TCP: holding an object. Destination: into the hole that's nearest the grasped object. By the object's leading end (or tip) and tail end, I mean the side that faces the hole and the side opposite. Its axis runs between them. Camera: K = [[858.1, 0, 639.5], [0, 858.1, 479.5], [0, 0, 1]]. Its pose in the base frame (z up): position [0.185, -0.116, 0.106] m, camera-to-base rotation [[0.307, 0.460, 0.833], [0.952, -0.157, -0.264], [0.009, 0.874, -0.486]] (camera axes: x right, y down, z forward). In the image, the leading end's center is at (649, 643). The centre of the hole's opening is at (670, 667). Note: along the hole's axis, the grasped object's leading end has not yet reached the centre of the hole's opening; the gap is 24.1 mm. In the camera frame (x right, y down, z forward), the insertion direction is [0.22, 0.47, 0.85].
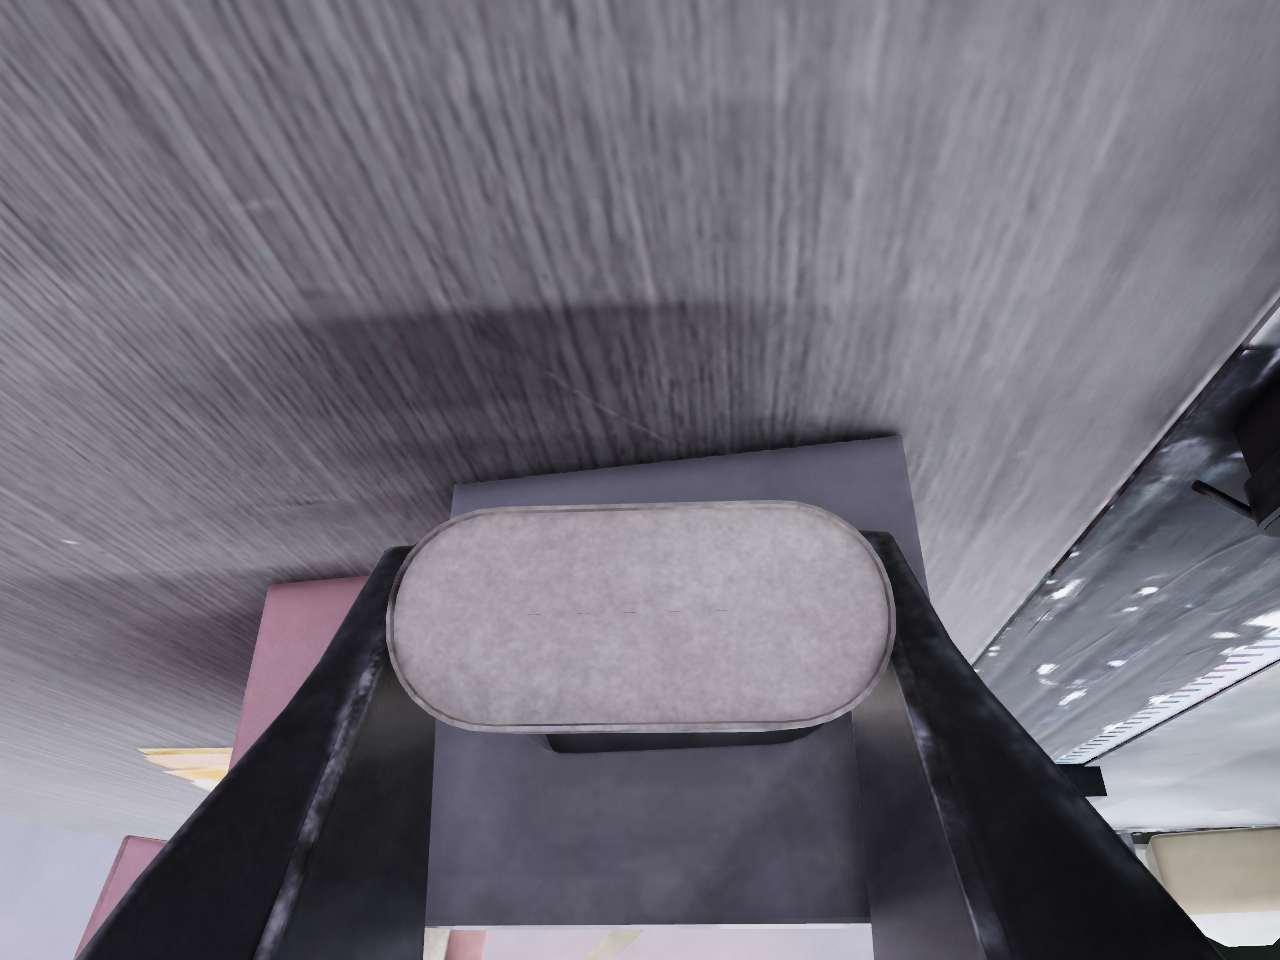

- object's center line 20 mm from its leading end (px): (644, 631)
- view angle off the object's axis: 6 degrees
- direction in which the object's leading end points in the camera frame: [0.05, 0.29, 0.96]
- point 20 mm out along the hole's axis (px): (650, 637)
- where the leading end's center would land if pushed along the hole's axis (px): (673, 679)
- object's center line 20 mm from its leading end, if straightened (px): (625, 607)
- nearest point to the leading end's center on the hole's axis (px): (646, 630)
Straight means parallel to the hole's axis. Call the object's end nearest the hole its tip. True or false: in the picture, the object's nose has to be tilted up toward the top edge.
False
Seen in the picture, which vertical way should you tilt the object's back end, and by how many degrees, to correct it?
Up, 12°
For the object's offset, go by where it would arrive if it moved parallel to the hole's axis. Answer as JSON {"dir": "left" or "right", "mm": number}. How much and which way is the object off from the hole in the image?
{"dir": "right", "mm": 0.6}
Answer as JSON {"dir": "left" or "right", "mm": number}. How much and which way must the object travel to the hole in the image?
{"dir": "left", "mm": 0.6}
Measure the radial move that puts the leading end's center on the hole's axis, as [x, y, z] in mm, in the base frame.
[-0.1, -0.6, -2.7]
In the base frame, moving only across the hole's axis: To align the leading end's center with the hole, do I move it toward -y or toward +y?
-y
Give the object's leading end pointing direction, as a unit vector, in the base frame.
[0.95, -0.25, -0.21]
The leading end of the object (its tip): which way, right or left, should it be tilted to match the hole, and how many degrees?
Right, 9°
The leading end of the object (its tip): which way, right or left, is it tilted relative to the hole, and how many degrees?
Left, 9°
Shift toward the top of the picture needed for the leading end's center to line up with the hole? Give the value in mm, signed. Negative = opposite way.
+2.6
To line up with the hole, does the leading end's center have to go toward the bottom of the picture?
no
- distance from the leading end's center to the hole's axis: 2.7 mm
